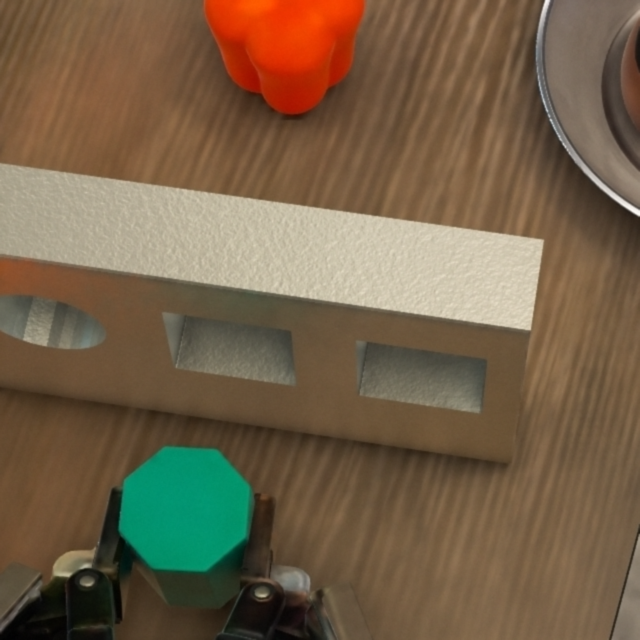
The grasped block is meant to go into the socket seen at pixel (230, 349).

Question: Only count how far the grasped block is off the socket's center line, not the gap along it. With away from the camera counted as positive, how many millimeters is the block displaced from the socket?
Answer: 20.6 mm

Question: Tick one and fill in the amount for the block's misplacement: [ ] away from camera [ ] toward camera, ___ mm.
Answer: Away from camera, 20.6 mm

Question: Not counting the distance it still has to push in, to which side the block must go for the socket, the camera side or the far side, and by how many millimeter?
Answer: To the camera side, 20.6 mm.

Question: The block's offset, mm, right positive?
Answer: -2.3 mm

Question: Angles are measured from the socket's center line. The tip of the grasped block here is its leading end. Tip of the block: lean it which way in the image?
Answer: Right

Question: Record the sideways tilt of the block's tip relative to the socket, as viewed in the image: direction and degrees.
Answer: Left, 5°

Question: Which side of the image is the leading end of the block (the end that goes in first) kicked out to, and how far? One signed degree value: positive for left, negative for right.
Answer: 5°
